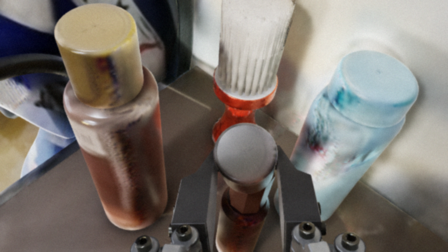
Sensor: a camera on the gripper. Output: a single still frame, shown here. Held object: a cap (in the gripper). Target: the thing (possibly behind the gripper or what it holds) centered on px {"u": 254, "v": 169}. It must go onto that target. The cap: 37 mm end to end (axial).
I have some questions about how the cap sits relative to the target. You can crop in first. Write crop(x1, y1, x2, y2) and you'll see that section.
crop(160, 80, 310, 230)
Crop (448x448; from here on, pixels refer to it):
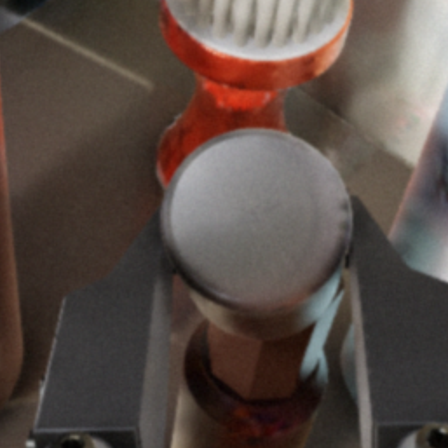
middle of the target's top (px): [283, 269]
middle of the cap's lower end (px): [261, 262]
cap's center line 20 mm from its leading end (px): [256, 238]
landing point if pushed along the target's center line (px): [257, 278]
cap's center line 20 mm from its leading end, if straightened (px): [276, 200]

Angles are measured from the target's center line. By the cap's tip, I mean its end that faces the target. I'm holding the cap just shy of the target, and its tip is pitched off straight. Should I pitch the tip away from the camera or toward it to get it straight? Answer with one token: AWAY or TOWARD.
TOWARD

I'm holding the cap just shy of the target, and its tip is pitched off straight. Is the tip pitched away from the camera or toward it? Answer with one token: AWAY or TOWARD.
AWAY

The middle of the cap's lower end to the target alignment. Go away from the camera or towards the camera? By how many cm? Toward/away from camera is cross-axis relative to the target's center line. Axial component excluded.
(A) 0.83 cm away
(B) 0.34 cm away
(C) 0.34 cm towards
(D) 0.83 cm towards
B

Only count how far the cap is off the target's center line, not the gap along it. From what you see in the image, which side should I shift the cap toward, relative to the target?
The right

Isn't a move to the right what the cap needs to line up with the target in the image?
Yes

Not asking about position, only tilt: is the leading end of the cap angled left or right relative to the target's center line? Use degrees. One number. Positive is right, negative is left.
+4
